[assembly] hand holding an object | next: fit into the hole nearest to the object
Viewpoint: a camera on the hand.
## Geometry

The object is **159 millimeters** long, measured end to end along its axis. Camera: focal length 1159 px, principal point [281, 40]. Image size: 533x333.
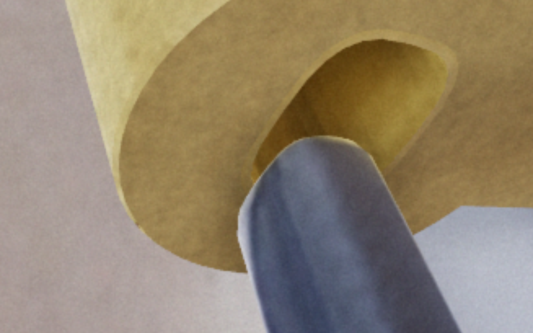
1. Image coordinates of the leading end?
[290, 165]
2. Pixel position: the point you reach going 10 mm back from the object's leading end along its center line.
[334, 273]
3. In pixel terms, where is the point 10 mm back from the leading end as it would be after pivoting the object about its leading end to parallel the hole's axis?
[334, 269]
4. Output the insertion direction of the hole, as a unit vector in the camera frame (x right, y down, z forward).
[-0.30, -0.66, 0.69]
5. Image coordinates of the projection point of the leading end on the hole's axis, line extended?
[355, 139]
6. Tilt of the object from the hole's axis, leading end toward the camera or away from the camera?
Toward
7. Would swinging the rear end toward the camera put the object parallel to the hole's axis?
Yes
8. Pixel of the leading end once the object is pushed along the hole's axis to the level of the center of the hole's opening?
[285, 152]
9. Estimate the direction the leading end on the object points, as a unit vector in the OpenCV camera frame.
[-0.31, -0.71, 0.64]
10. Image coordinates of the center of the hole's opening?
[349, 126]
